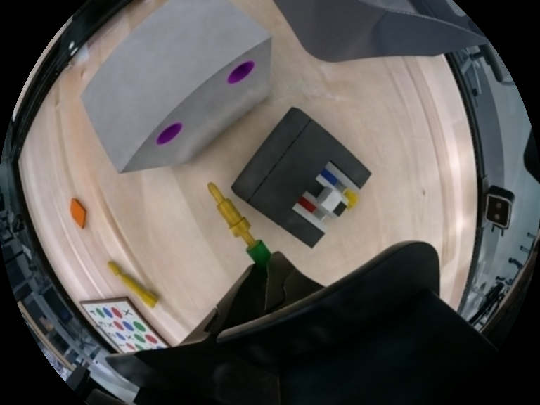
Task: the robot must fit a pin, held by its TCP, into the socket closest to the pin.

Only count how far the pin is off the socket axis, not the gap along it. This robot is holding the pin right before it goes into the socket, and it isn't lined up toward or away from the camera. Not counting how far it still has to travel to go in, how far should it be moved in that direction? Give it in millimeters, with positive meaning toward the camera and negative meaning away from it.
+7 mm
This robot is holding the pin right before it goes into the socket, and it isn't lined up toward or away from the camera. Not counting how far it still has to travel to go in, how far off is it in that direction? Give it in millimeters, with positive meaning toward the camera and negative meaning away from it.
-7 mm
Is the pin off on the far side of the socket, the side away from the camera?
Yes
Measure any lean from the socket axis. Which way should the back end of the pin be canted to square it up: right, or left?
It should be canted right.
